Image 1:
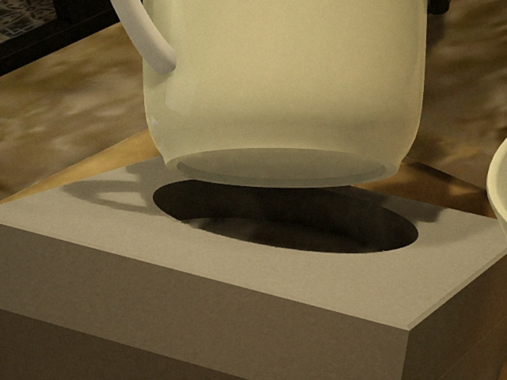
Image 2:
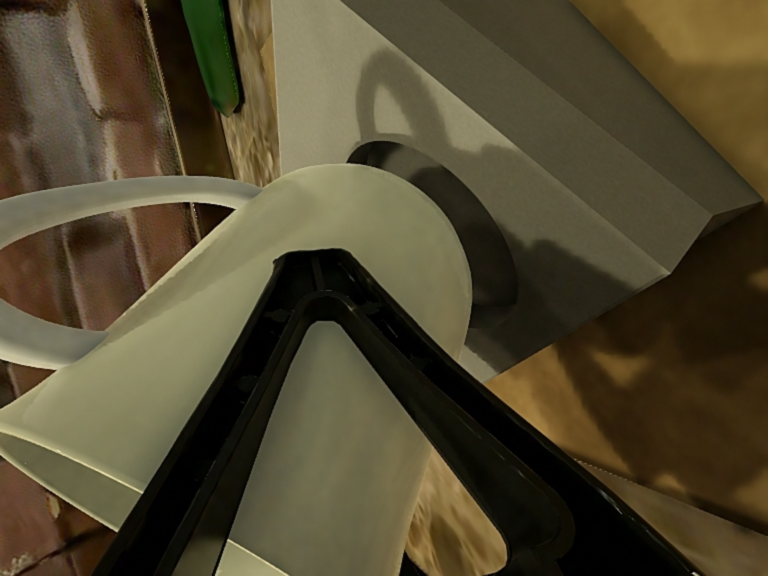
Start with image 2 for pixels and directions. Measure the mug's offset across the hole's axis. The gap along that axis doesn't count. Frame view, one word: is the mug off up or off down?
up

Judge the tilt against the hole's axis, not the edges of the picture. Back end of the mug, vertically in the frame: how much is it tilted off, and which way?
13.9°, down

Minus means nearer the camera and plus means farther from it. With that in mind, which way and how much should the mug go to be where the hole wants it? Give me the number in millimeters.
-3 mm

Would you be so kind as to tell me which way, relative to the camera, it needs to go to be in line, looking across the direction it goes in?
Toward the camera

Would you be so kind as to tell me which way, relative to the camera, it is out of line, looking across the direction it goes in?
Away from the camera

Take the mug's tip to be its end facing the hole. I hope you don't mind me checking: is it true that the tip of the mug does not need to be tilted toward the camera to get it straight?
No

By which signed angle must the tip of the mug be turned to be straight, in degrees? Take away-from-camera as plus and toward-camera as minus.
-18.9°
